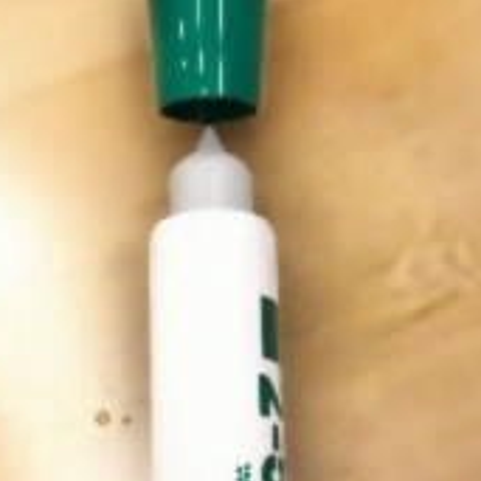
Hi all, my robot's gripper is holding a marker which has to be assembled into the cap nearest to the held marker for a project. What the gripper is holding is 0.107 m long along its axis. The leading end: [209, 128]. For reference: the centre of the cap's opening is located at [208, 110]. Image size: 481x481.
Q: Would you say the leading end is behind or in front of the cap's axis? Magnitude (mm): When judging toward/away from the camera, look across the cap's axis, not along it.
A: 1.8 mm behind
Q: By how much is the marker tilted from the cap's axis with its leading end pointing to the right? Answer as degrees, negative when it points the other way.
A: -1
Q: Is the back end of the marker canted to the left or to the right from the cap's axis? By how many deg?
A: 1 deg right
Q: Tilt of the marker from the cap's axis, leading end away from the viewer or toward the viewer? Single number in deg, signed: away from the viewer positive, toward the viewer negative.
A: 9
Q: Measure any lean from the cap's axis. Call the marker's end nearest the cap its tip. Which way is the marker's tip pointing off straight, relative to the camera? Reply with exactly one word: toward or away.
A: away
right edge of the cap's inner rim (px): [257, 109]
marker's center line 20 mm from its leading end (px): [213, 260]
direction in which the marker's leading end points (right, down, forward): [-0.02, -0.95, 0.31]
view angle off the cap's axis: 75 deg
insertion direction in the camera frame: [-0.01, -0.99, 0.15]
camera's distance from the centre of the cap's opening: 20.2 cm
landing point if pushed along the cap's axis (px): [209, 113]
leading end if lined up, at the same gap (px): [209, 125]
